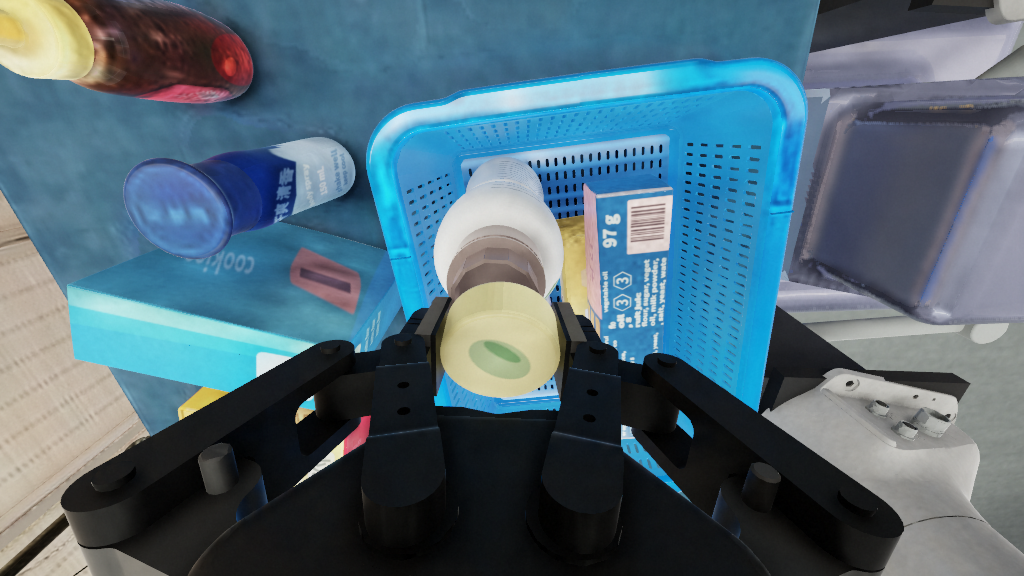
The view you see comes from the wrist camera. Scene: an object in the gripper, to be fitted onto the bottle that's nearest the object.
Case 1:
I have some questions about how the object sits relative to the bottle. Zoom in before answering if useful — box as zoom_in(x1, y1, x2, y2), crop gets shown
zoom_in(420, 200, 620, 400)
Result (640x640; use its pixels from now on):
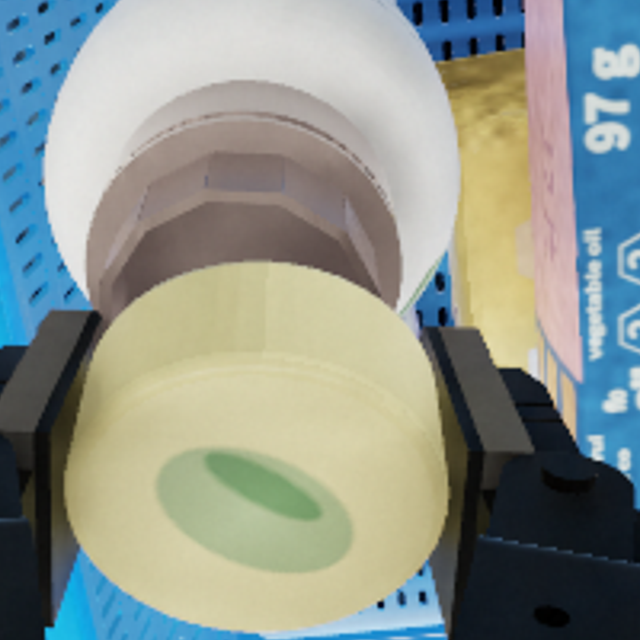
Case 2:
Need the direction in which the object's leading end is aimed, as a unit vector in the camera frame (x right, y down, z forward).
[0.01, -0.58, 0.82]
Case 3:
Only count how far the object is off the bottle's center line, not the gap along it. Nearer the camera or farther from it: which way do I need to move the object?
Nearer the camera.
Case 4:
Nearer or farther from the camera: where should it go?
nearer
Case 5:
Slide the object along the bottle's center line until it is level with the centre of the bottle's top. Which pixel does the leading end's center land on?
(263, 363)
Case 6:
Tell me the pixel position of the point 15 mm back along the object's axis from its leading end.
(257, 492)
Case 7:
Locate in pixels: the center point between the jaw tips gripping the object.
(261, 407)
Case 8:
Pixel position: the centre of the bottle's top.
(239, 323)
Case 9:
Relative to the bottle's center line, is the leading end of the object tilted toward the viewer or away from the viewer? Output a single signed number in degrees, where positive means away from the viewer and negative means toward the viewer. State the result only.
-11
